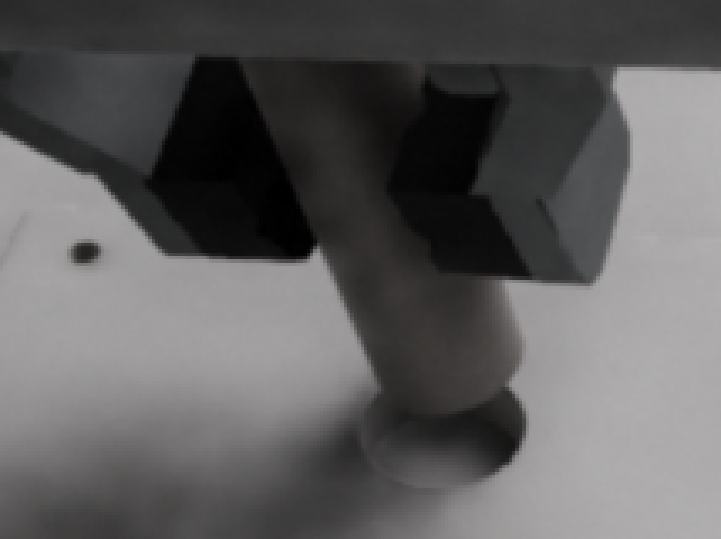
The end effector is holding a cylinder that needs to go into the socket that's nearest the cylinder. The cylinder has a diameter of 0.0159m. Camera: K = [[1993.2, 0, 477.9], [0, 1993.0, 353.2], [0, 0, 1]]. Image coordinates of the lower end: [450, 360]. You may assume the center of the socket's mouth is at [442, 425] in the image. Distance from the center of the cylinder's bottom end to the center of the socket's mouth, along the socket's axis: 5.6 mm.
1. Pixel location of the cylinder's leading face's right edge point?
[525, 343]
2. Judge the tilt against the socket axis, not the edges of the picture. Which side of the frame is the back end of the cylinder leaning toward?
Left
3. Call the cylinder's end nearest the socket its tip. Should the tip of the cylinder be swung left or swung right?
It should be swung left.
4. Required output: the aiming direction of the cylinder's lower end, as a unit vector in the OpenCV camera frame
[0.24, 0.66, 0.71]
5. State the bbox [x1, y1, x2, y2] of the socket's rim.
[360, 367, 524, 487]
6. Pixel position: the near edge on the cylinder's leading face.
[456, 416]
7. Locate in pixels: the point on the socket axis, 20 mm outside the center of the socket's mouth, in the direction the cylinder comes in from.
[429, 284]
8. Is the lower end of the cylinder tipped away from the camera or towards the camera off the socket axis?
Away
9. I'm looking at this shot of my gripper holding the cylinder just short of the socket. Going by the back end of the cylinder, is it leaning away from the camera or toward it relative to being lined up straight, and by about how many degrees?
Toward the camera, 2°
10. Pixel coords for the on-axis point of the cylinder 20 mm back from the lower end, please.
[398, 224]
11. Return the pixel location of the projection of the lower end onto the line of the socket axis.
[438, 388]
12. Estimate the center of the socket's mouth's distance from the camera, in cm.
20.8 cm
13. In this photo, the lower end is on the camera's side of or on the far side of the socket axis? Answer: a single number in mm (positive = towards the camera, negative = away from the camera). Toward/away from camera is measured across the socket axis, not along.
-4.0
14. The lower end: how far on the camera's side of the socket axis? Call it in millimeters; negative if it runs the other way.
-4.0
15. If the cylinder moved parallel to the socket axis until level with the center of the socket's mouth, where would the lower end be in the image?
[454, 397]
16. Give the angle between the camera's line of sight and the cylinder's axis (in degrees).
45
